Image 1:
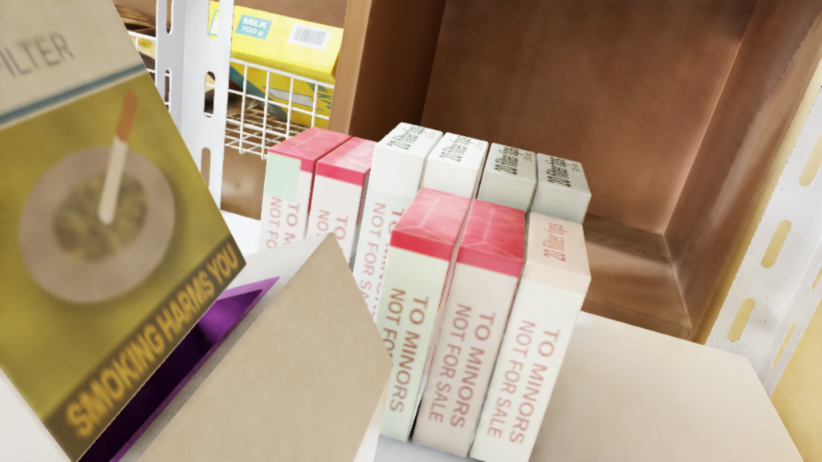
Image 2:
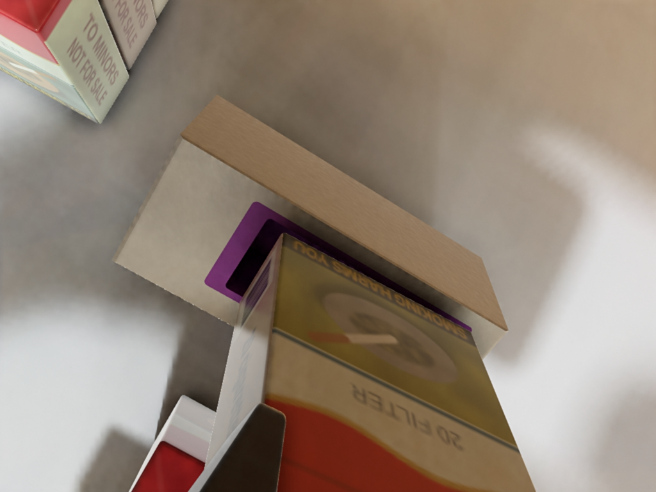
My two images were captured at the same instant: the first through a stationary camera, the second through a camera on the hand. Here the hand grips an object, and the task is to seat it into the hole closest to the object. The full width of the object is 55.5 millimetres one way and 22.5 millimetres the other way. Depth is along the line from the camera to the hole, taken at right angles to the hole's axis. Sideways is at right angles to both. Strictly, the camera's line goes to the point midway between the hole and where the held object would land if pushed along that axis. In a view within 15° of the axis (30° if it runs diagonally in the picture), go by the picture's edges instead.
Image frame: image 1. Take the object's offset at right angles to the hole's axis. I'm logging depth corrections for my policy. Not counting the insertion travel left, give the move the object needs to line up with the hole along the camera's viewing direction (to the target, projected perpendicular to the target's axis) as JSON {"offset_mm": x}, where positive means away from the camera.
{"offset_mm": 4.9}
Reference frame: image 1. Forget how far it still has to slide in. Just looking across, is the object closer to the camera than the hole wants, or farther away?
closer
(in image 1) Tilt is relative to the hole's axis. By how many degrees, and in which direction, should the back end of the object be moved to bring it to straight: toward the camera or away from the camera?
4°, away from the camera
